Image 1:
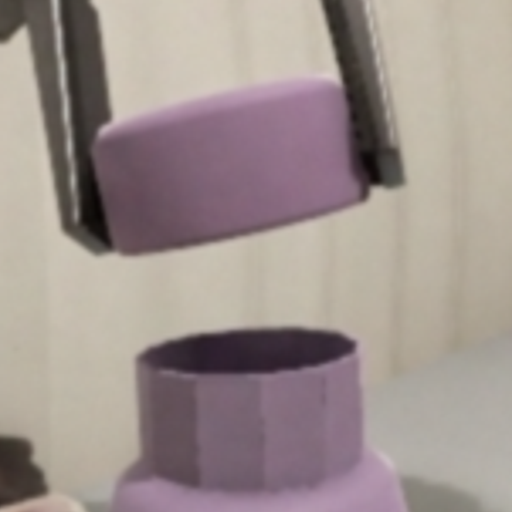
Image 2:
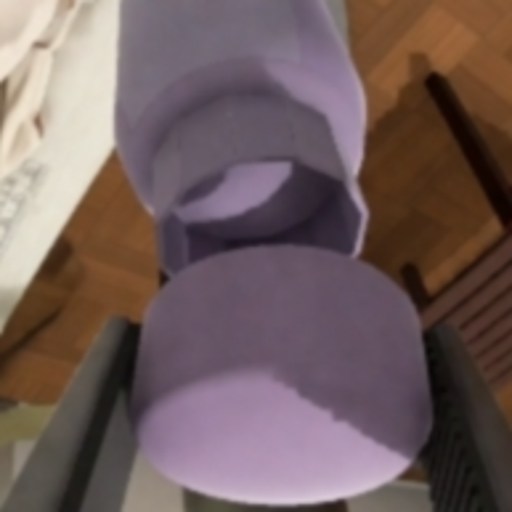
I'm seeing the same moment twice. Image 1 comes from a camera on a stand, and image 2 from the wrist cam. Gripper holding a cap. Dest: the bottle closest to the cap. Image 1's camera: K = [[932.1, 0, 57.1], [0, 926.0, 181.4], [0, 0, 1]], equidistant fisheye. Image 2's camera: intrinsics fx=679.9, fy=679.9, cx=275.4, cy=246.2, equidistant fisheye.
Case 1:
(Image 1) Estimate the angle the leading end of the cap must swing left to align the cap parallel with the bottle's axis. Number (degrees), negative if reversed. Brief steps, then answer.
Leading end at [243, 226]
20 mm back along its center line: [222, 134]
If it were straight, that would be at [237, 132]
The difference has a component of 14.8 px left
At about 4.72 px/mm, that's 14.8 / 4.72 = 3.1 mm
Its back end leans asin(3.1 / 20) = 9° that way, so its leading end points right
=> 9

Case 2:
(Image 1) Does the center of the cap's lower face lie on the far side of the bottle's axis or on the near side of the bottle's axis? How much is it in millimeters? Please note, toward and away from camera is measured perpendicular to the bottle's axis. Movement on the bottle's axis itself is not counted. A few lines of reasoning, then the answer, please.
Image 1: leading end at [243, 226], bottle at [250, 350]
Image 2: leading end at [281, 335], bottle at [262, 240]
Let g be the gap along the axis, d the offset away from image 1's camera, and s the offset to the right in image 1
s ≈ 0.0 mm
In image 1 it looks 26.3 mm out along the axis: 0.98 g + 0.21 d = 26.3
In image 2 it looks 19.7 mm out along the axis: 0.72 g - 0.69 d - 0.01 s = 19.7
Solving: g = 26.9 mm, d = -0.4 mm
=> near side, 0.4 mm
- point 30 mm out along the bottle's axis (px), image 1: [242, 211]
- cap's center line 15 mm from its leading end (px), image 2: [280, 399]
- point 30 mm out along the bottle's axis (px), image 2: [283, 347]
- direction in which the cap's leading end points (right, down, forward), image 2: [0.01, -0.73, 0.68]
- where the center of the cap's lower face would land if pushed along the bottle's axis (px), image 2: [262, 240]
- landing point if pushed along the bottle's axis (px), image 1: [250, 350]
